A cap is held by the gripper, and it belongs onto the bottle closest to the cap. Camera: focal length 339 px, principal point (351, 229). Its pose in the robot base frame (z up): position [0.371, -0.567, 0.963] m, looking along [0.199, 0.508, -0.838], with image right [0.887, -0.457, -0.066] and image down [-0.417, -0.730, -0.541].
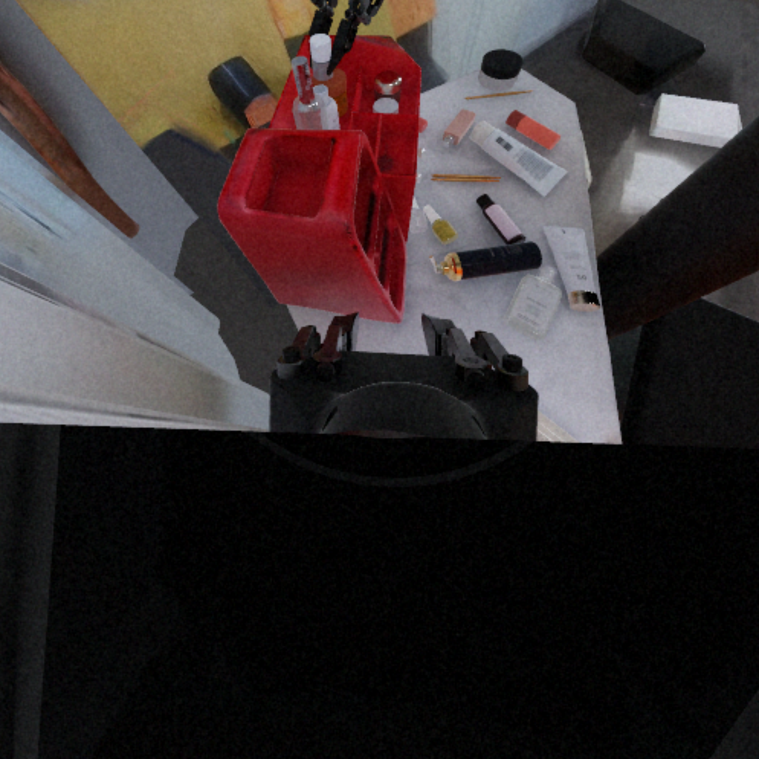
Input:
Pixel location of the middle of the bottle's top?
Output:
(319, 89)
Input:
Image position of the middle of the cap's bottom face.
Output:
(323, 75)
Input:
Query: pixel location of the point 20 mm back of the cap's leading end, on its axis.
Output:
(322, 59)
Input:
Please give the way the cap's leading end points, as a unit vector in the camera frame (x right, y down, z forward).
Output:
[0.01, 0.53, 0.85]
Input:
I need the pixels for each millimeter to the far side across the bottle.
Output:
0.5
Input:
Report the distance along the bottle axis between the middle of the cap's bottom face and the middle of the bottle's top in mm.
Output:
15.6 mm
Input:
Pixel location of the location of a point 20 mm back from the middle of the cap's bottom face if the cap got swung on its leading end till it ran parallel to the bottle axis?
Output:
(321, 59)
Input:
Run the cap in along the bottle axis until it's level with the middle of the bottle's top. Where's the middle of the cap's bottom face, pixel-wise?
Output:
(325, 86)
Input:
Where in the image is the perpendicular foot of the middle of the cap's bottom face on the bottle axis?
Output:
(318, 78)
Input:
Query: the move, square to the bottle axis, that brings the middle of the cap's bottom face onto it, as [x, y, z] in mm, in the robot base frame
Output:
[-8.4, -2.0, 0.0]
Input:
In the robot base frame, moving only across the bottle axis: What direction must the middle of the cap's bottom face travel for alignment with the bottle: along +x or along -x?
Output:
-x
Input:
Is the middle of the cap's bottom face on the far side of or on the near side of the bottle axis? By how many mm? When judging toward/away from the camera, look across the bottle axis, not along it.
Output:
Unclear from this view: probably between 7.0 mm to the near side and 7.0 mm to the far side. A closer look or another angle would help.
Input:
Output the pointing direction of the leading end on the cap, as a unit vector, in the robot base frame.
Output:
[-0.04, 0.04, -1.00]
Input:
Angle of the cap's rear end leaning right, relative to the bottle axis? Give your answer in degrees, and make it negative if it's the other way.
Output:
3
